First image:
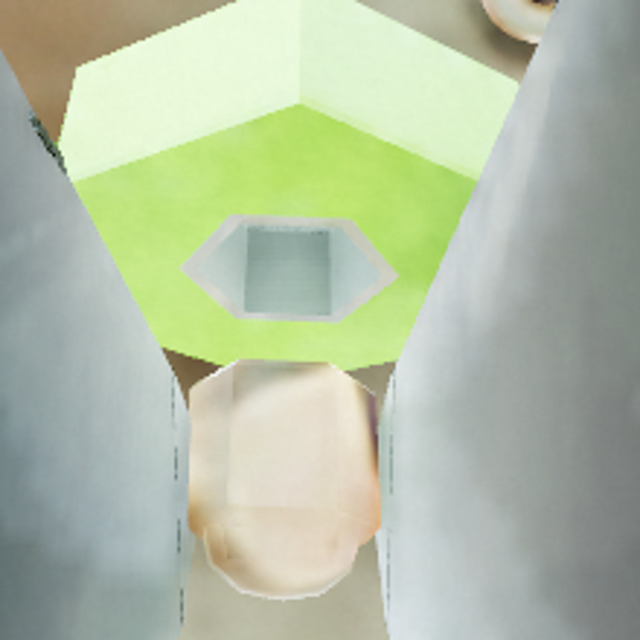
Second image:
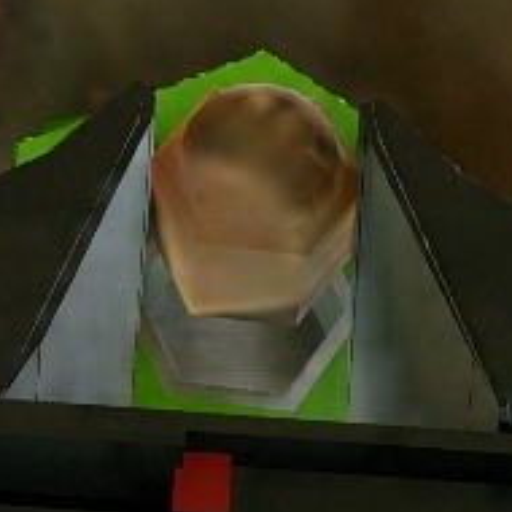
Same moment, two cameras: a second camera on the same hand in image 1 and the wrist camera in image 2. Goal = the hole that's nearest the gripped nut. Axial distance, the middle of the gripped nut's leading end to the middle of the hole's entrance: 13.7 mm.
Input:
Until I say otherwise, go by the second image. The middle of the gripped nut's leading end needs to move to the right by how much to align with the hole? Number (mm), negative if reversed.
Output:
0
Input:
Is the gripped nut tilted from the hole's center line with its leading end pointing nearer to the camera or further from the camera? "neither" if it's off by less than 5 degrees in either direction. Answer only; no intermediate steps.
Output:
nearer
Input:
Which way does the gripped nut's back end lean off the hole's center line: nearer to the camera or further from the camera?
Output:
further
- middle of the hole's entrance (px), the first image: x=288, y=272
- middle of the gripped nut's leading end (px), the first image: x=283, y=382
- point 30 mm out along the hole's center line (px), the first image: x=282, y=545
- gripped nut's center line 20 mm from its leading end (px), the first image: x=279, y=593
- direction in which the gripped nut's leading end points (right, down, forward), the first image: [0.04, -0.85, 0.53]
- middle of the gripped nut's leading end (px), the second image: x=249, y=248
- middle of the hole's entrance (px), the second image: x=239, y=298
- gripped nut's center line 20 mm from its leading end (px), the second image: x=263, y=130
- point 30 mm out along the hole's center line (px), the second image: x=256, y=174
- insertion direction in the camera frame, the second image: [-0.02, 0.51, 0.86]
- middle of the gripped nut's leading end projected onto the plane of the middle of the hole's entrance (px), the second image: x=242, y=300
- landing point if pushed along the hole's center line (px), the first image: x=286, y=271
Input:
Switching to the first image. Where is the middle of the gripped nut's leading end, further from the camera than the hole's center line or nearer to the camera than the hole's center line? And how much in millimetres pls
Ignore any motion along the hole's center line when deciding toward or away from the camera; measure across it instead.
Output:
0 mm
